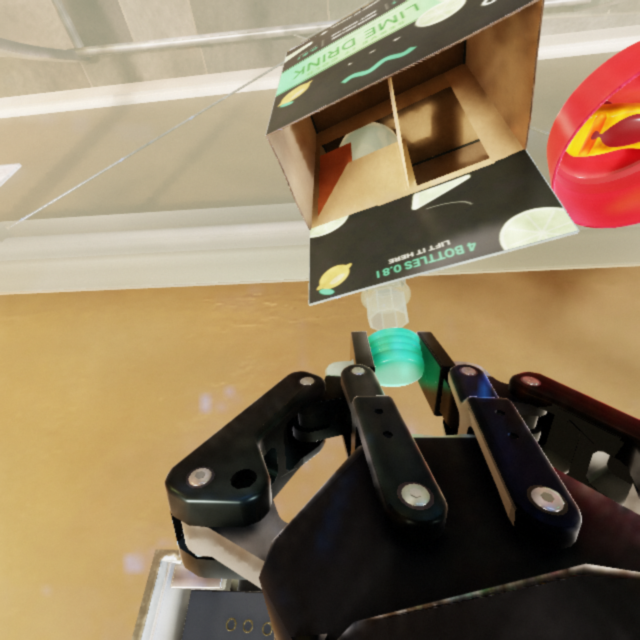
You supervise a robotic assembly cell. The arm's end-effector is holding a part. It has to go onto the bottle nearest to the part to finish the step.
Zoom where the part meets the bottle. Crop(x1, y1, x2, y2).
crop(310, 300, 440, 430)
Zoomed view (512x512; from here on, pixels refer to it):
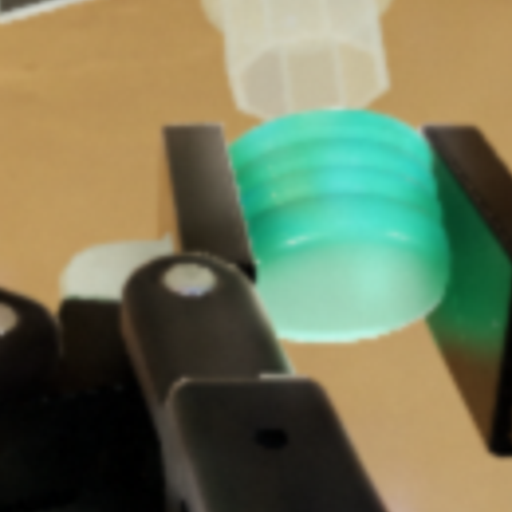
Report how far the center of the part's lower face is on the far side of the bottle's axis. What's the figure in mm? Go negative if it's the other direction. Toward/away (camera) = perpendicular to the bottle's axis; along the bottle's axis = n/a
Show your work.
Leading end at (320, 168), bottle at (308, 80)
Gap along the axis ≈ 14.2 mm
Pushed straight on, it lands at (309, 73)
Its miss has a component of 7.4 px closer to the camera
Scale that way ≈ 4.78 px/mm
Offset = 7.4 / 4.78 = 1.5 mm
Answer: -1.5
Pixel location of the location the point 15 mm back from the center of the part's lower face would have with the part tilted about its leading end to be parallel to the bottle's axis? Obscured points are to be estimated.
(333, 280)
